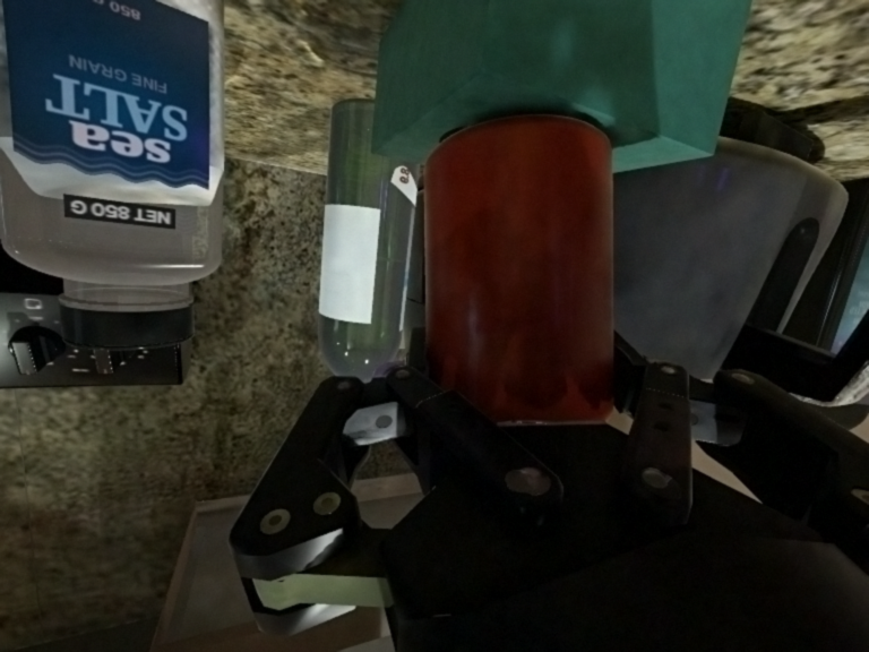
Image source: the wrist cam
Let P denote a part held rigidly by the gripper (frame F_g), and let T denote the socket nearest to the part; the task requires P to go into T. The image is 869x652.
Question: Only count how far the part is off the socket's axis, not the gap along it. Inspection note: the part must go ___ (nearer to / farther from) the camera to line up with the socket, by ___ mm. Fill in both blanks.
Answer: Farther from, 22.8 mm
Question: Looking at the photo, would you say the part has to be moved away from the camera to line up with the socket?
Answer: Yes
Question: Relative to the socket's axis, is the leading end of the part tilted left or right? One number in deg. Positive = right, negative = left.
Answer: -9.2
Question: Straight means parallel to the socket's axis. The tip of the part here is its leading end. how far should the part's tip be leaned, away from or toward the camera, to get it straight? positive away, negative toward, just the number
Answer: -8.8°
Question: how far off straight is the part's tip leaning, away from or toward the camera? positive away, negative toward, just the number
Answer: +8.8°
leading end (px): (513,159)
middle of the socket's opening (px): (518,151)
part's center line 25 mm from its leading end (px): (513,221)
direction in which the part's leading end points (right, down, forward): [-0.01, -1.00, -0.02]
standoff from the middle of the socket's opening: 9.1 mm
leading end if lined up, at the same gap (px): (515,172)
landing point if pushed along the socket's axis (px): (516,134)
